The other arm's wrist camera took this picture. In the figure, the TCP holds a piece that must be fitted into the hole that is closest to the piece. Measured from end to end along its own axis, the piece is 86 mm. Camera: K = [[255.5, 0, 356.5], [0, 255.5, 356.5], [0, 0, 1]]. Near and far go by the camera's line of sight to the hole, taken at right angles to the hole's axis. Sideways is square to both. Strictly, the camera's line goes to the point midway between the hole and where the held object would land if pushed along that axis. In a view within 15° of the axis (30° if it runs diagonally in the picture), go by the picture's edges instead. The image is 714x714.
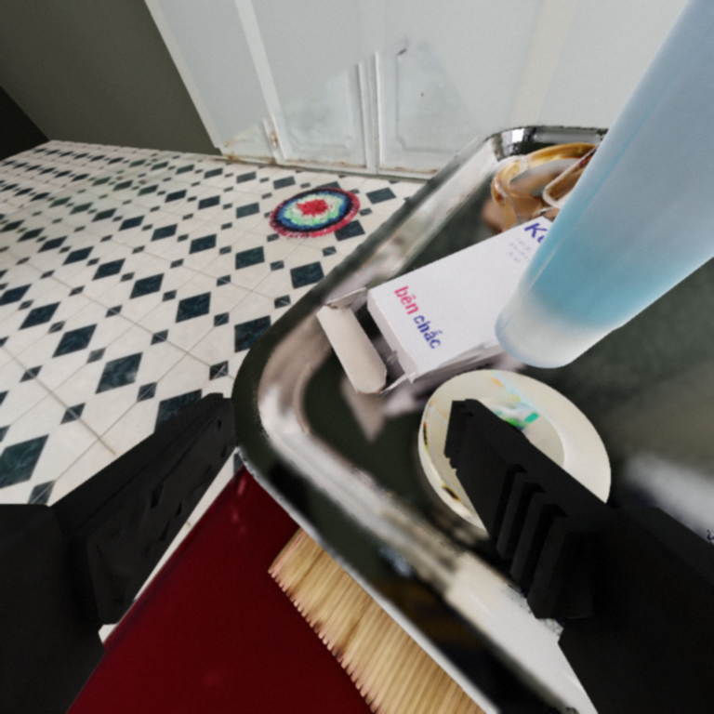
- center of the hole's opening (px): (508, 438)
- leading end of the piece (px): (536, 333)
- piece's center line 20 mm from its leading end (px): (588, 275)
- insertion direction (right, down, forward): [0.13, 0.55, 0.83]
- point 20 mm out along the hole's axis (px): (540, 413)
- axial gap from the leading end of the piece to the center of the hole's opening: 21 mm
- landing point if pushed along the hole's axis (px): (508, 372)
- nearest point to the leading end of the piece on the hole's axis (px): (542, 412)
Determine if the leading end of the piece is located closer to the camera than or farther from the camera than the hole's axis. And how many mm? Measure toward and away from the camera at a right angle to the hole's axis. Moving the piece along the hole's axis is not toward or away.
19 mm farther
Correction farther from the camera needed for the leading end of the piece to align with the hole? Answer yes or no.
no
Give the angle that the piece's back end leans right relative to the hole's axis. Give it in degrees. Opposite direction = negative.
4.1
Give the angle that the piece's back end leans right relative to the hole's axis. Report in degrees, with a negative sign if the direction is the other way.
4.1
